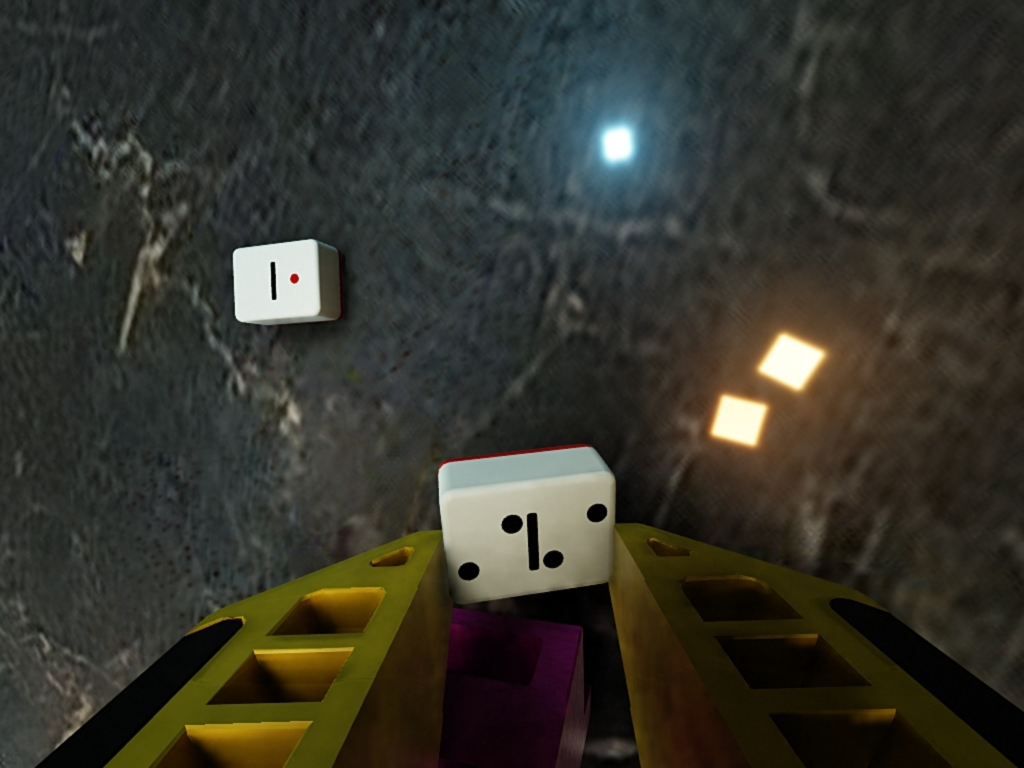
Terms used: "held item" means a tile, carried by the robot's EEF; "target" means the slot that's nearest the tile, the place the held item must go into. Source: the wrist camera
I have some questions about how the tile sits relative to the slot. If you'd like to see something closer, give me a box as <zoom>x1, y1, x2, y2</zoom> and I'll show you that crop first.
<zoom>380, 278, 870, 768</zoom>
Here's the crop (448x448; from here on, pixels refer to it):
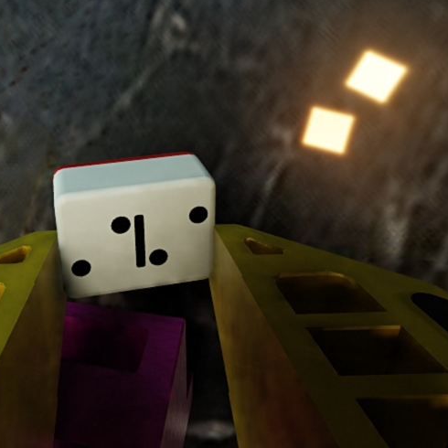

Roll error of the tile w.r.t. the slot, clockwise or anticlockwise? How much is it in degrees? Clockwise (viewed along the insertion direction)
Anticlockwise, 24 degrees

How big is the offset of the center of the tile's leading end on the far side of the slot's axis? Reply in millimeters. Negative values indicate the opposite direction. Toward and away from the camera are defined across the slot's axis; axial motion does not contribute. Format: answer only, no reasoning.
-14.3

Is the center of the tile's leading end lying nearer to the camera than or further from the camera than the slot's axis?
Nearer

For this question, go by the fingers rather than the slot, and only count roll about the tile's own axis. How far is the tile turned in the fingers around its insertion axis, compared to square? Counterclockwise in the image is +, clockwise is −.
9°

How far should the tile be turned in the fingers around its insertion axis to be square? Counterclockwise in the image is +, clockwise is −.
-9°

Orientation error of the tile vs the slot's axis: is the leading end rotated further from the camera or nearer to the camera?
Further

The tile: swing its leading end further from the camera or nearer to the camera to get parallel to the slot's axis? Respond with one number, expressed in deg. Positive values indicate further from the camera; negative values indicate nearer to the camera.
-5

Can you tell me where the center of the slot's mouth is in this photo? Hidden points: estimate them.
(84, 339)

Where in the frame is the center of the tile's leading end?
(135, 268)

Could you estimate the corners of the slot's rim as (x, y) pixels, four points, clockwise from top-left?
(40, 311), (150, 328), (137, 373), (15, 350)

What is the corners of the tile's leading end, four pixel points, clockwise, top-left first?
(63, 258), (195, 240), (215, 280), (65, 303)

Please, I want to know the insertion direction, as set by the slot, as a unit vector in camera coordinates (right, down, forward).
[0.04, 0.97, 0.22]

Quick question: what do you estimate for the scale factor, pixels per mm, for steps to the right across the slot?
4.2

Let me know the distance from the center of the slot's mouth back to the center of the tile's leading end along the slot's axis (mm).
27.5 mm

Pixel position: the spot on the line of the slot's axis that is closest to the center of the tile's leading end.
(77, 236)

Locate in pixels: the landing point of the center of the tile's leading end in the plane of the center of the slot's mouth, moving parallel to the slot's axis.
(140, 383)
